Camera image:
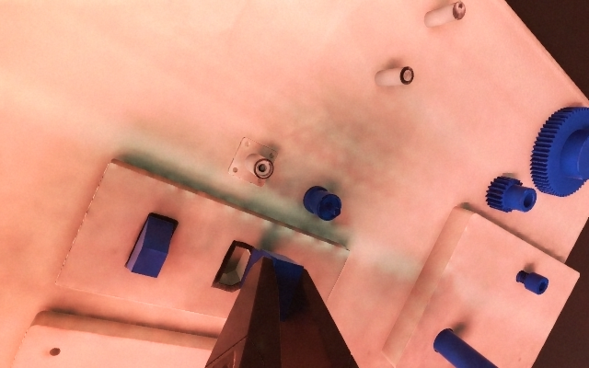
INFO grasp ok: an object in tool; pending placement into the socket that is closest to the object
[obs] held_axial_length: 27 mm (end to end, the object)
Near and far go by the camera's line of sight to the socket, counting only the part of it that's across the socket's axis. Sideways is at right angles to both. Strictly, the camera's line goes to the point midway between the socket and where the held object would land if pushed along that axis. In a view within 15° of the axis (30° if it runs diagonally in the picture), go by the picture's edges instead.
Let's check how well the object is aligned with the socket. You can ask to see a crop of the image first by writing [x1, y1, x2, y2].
[190, 210, 300, 320]
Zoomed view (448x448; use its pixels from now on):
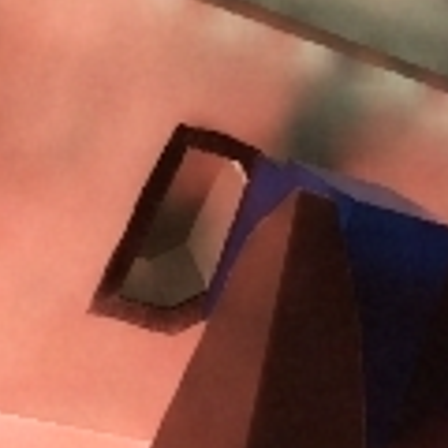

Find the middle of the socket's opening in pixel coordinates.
(192, 233)

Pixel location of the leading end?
(264, 242)

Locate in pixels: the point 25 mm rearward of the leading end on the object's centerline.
(362, 321)

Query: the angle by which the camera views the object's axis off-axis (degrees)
27 degrees

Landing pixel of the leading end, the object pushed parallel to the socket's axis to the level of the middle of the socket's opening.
(251, 220)

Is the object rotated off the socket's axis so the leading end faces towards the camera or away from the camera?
Away

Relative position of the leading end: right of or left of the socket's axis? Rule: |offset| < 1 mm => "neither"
Right

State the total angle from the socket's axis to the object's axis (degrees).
11 degrees
